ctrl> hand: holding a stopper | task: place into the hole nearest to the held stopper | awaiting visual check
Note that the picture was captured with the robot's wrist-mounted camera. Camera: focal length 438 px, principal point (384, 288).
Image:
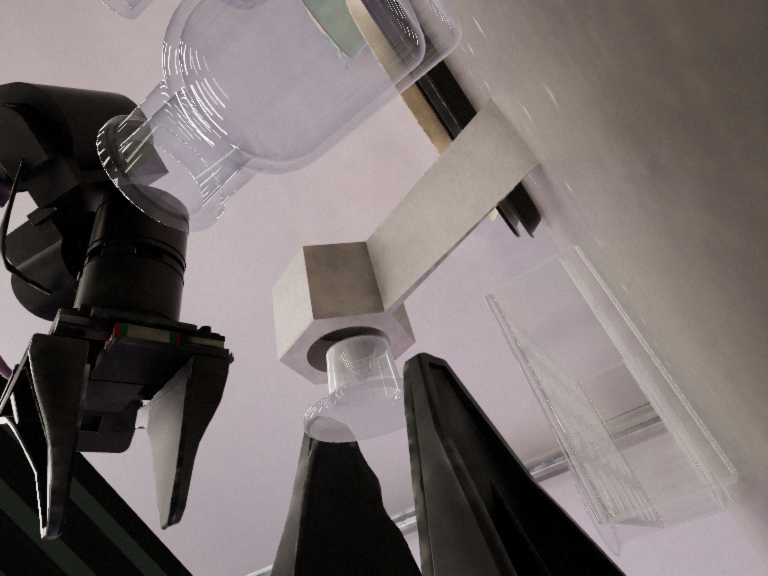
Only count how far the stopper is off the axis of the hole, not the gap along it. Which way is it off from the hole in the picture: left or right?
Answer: Right
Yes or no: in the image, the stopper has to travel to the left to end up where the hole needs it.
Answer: Yes
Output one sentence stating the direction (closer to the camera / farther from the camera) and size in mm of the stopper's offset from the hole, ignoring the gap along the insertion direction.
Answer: The stopper is 4 mm closer to the camera.
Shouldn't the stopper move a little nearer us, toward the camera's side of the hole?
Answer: No
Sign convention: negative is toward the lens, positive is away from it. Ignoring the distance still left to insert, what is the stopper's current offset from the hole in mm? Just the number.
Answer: -4
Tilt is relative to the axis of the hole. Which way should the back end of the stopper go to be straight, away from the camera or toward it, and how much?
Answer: Toward the camera, 4.8 degrees.
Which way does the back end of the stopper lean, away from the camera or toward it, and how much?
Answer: Away from the camera, 4.8 degrees.
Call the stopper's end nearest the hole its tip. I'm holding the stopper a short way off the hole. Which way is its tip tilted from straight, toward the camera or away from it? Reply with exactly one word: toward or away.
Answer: toward
